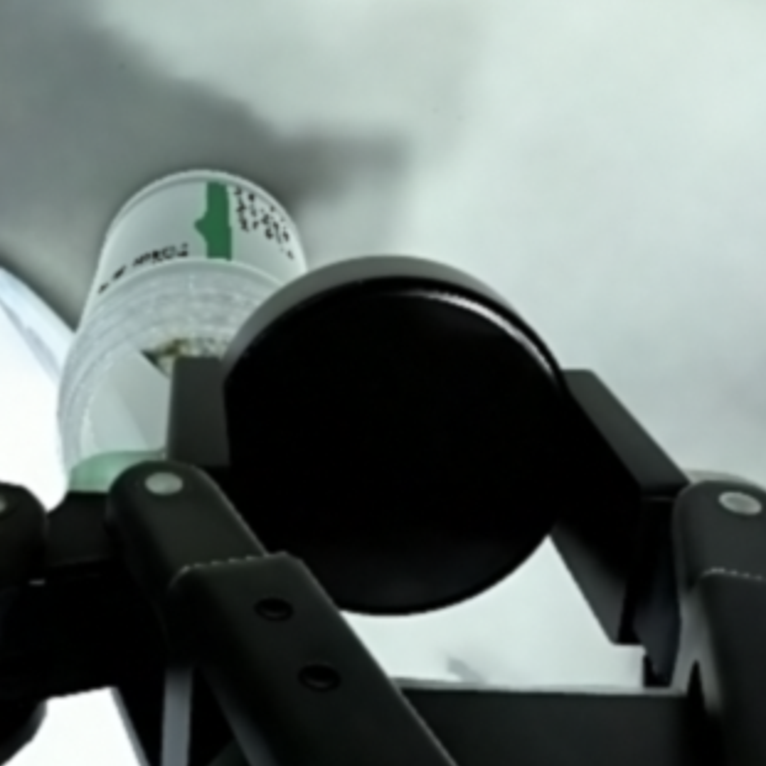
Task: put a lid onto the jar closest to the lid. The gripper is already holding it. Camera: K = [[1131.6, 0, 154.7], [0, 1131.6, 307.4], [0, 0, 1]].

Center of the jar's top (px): (198, 451)
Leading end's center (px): (379, 421)
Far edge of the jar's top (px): (219, 572)
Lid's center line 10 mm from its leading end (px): (389, 447)
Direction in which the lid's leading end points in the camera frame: [0.05, -0.27, 0.96]
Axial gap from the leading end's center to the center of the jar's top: 6.5 mm
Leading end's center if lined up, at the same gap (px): (197, 470)
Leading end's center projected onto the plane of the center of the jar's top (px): (373, 403)
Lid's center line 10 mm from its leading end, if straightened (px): (389, 450)
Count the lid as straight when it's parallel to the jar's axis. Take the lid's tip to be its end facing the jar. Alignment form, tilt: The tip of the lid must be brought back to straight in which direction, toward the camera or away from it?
The tip must be brought back 3° toward the camera.
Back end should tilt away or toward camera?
away
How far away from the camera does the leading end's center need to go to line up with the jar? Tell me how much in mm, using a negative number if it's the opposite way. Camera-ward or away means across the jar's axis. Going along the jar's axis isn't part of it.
3.9
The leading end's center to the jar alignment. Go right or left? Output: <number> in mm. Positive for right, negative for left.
-27.5
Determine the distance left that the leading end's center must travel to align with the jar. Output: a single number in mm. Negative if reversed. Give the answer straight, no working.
27.5
